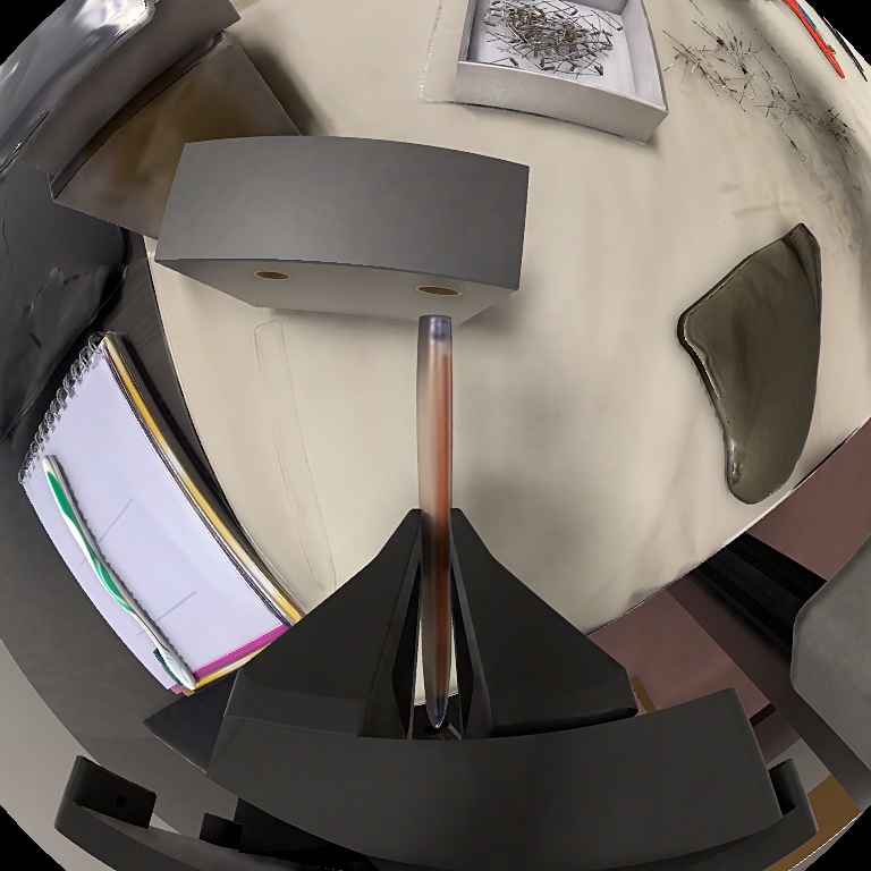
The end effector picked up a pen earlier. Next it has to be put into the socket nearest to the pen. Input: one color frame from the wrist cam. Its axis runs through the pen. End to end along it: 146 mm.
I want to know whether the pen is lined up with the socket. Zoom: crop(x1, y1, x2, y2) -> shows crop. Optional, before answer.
crop(350, 270, 590, 510)
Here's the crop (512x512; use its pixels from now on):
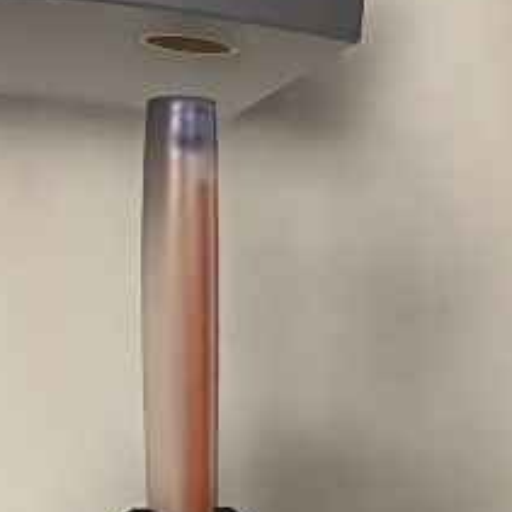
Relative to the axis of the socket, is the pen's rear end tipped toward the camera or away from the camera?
toward
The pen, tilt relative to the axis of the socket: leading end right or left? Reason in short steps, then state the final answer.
Leading end at x=181, y=101
50 mm back along its center line: x=182, y=471
If it were straight, that would be at x=137, y=463
The difference has a component of 44.9 px right
At about 7.28 px/mm, that's 44.9 / 7.28 = 6.2 mm
Its rear end leans asin(6.2 / 50) = 7° that way, so its leading end points left
So: left
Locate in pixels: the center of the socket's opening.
x=188, y=45
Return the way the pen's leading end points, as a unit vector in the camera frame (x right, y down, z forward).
[0.00, -1.00, -0.09]
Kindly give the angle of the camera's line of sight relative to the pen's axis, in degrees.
78°
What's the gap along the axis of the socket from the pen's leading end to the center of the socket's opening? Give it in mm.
7.5 mm
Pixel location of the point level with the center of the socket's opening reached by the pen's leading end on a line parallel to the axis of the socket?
x=188, y=47
